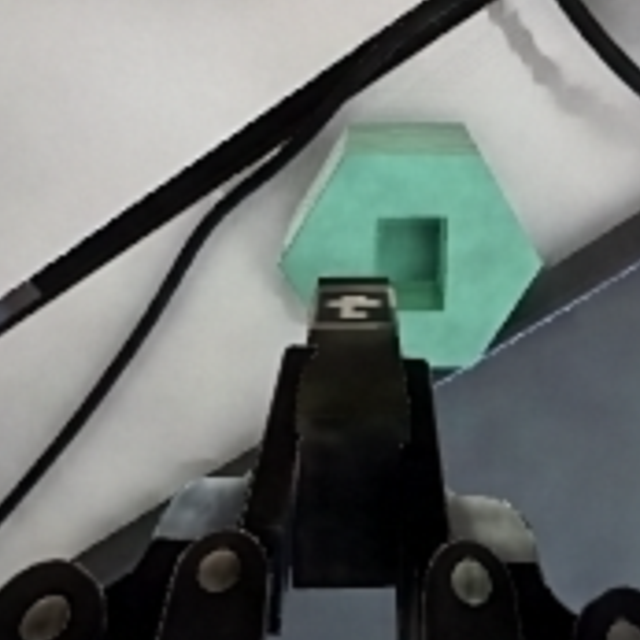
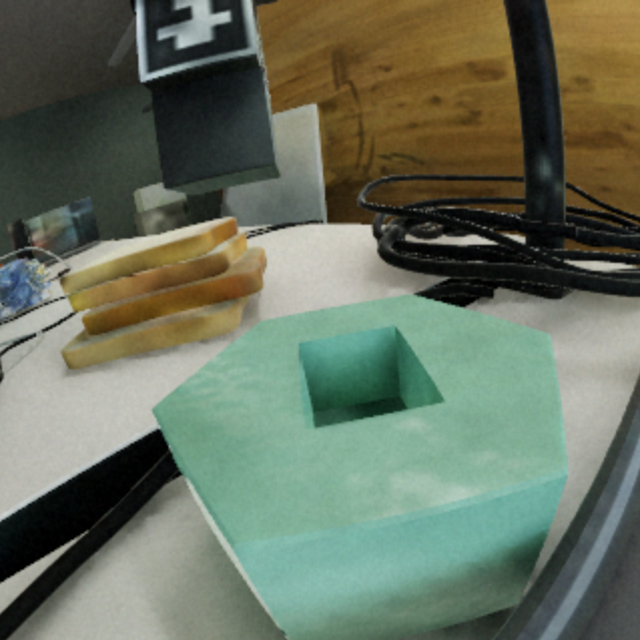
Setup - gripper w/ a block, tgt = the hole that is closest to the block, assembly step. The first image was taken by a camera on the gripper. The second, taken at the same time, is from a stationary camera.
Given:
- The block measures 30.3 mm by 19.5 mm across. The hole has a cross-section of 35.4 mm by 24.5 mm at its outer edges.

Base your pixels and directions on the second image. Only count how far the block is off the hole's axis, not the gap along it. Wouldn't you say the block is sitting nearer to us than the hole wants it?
No
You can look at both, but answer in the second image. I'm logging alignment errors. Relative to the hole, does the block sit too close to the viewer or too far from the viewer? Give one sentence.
It sits too far from the viewer.
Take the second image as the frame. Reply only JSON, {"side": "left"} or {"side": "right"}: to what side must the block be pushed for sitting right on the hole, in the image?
{"side": "right"}
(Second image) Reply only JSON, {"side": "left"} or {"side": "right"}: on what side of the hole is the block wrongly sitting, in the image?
{"side": "left"}
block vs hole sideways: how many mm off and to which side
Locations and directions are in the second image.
18 mm, left
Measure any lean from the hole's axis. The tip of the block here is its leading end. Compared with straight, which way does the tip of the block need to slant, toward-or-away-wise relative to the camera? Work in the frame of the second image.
Away from the camera
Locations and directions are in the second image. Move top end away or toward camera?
toward
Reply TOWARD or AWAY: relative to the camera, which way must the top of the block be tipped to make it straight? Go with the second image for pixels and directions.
TOWARD
